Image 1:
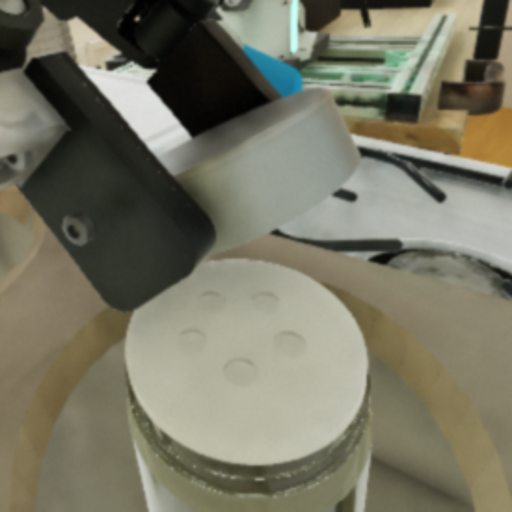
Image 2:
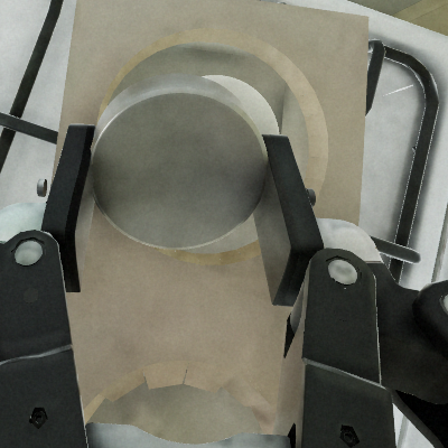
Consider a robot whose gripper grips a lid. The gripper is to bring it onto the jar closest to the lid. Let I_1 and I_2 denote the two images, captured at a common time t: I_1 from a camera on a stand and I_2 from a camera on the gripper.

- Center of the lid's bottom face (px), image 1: [240, 202]
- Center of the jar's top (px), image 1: [238, 330]
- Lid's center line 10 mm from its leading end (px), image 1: [216, 155]
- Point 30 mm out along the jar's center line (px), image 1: [228, 175]
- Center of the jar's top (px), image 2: [219, 137]
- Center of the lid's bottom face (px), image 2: [174, 151]
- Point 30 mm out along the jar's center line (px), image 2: [252, 130]
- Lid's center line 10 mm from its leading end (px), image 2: [177, 168]
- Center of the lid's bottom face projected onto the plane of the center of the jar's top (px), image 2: [165, 153]
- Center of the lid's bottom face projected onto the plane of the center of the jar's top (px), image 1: [243, 264]

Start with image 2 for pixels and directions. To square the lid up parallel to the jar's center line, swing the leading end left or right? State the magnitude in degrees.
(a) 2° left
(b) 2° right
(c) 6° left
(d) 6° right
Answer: c

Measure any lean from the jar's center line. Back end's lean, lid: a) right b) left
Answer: b

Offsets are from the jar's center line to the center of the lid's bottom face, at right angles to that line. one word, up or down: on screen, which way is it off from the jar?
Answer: down

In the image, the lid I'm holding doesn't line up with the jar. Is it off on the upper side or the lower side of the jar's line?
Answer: lower

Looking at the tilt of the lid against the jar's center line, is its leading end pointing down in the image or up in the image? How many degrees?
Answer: Up, 27°

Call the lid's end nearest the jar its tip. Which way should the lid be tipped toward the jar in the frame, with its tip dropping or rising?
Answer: dropping
